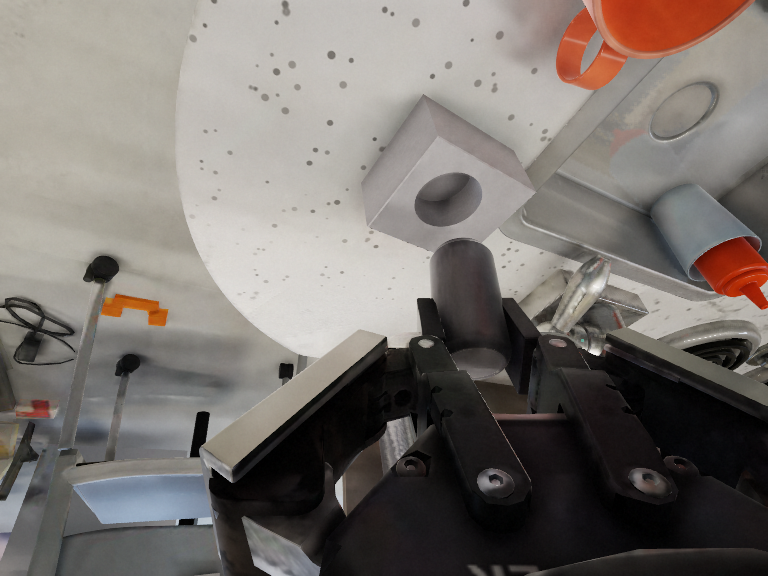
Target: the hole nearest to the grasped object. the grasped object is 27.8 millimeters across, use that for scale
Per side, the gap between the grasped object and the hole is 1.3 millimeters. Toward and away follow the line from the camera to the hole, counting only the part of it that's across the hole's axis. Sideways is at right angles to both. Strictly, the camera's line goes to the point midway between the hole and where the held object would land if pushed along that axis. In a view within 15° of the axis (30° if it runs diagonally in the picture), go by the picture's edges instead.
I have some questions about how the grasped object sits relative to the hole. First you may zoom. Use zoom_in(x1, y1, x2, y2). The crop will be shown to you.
zoom_in(300, 130, 650, 480)
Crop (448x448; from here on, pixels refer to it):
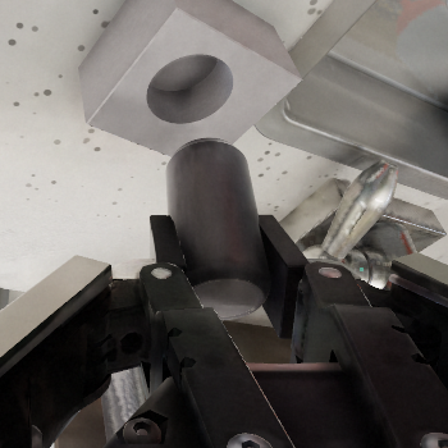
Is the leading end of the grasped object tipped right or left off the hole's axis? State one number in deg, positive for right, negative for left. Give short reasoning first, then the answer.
Leading end at (205, 163)
50 mm back along its center line: (221, 287)
If it were straight, that would be at (245, 291)
The difference has a component of 21.9 px left
At about 3.56 px/mm, that's 21.9 / 3.56 = 6.2 mm
Its back end leans asin(6.2 / 50) = 7° that way, so its leading end points right
So: 7
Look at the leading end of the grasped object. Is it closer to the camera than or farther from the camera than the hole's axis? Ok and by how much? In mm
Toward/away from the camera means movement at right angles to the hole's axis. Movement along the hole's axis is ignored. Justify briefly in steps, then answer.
Leading end at (205, 163), hole at (189, 91)
Gap along the axis ≈ 20.8 mm
Pushed straight in, it lands at (192, 122)
Its miss has a component of 29.8 px farther from the camera
Scale that way ≈ 2.02 px/mm
Offset = 29.8 / 2.02 = 14.8 mm
So: farther, 14.8 mm
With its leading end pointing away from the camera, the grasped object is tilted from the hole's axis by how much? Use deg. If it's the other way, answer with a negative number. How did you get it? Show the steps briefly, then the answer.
If it were straight, the grasped object would be seen about 50° from end-on
It's seen about 45° from end-on
Its back end leans 50 - 45 = 5° closer to the camera, so its leading end points farther from the camera
So: 5
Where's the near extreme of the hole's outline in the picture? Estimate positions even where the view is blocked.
(179, 57)
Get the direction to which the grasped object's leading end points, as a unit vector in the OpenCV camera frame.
[0.03, -0.75, 0.66]
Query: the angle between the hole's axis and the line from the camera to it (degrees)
43 degrees
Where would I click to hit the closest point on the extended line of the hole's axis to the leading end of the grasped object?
(203, 133)
